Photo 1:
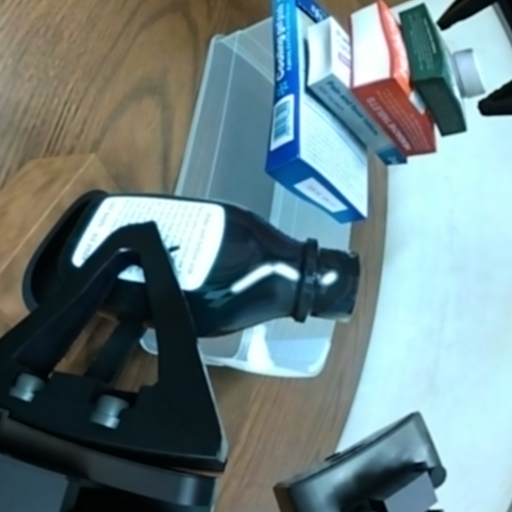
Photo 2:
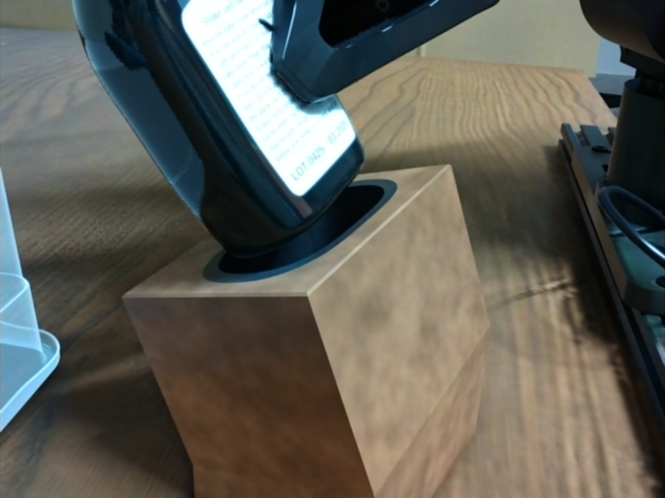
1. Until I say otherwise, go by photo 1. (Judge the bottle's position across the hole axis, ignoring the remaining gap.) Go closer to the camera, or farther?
Farther.

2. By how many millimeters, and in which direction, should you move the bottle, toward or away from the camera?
2.1 mm away from the camera

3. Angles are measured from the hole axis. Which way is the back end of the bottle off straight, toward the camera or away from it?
Away from the camera, by 15°.

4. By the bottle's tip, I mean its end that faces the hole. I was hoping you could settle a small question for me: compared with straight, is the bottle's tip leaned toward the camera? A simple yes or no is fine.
Yes

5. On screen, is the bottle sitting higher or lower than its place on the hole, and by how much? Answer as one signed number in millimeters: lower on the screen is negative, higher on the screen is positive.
+5.1 mm

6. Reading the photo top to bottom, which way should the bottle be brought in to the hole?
Toward the bottom

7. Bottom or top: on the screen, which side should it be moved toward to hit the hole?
bottom
